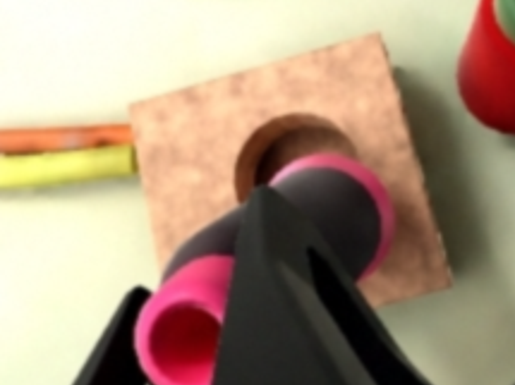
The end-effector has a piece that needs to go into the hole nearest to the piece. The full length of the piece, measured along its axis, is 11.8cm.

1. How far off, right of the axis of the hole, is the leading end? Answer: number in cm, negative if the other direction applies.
+1.3

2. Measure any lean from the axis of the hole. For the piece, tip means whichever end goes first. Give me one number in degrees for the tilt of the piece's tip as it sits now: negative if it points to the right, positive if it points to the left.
-3°

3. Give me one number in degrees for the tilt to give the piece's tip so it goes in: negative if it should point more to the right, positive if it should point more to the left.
+3°

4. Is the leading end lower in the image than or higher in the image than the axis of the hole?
lower

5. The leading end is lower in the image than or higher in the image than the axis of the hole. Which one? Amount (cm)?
lower, 1.5 cm

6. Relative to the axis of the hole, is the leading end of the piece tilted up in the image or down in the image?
up
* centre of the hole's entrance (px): (296, 174)
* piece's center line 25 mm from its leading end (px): (307, 236)
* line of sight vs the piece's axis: 16 degrees
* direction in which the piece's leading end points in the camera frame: [0.17, 0.02, 0.99]

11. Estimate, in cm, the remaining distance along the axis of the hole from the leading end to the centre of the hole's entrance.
Hard to tell from nearly end-on: probably 0.6 to 3.3 cm. A side view would settle it.
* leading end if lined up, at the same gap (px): (286, 169)
